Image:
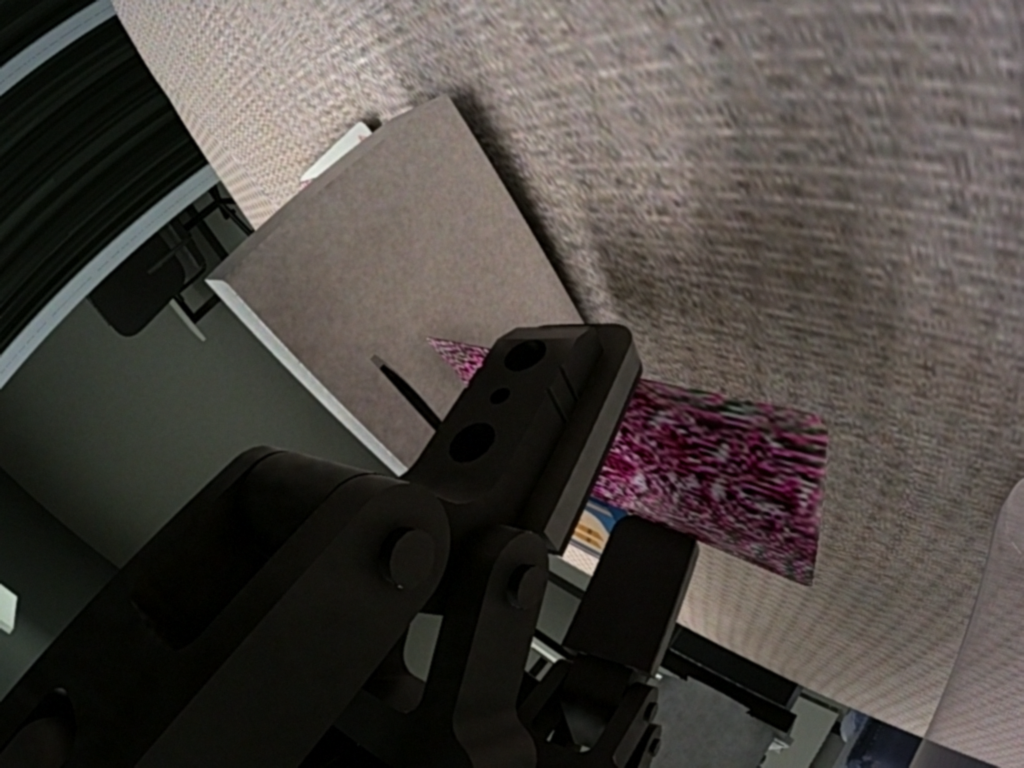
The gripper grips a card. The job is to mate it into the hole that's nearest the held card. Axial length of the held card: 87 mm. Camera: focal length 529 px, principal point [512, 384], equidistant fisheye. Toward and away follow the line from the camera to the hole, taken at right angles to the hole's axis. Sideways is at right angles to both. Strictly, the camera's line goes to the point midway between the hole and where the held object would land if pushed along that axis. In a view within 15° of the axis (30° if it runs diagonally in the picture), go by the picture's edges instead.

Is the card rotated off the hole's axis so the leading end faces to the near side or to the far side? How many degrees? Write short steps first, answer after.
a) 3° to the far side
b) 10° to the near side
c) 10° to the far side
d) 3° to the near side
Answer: Leading end at [483, 410]
50 mm back along its center line: [646, 467]
If it were straight, that would be at [639, 465]
The difference has a component of 7.7 px to the far side
At about 2.59 px/mm, that's 7.7 / 2.59 = 3.0 mm
Its tail end leans asin(3.0 / 50) = 3° that way, so its leading end points to the near side
=> d
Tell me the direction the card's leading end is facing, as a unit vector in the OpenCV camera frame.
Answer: [-0.69, -0.20, 0.70]
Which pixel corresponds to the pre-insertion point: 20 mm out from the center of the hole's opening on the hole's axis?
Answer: [492, 456]
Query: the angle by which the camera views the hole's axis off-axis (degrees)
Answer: 38°
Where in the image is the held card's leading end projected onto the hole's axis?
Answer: [470, 446]
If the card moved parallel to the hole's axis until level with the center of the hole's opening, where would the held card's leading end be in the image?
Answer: [459, 401]
